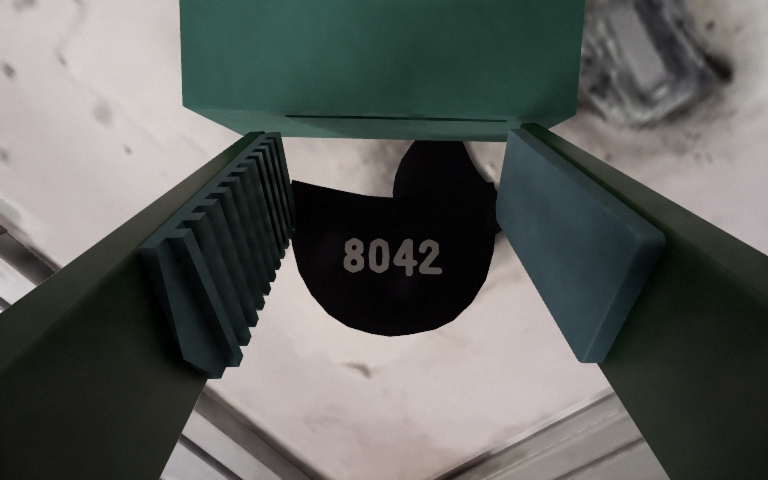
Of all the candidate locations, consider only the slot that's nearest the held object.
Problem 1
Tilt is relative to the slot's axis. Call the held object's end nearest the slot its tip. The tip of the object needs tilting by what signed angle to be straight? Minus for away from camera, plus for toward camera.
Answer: +10°

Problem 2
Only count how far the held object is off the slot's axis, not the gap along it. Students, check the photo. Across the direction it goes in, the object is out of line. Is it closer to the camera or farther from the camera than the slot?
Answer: Farther

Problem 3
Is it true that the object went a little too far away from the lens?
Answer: Yes

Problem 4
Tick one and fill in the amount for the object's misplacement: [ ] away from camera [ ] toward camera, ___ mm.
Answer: Away from camera, 4 mm
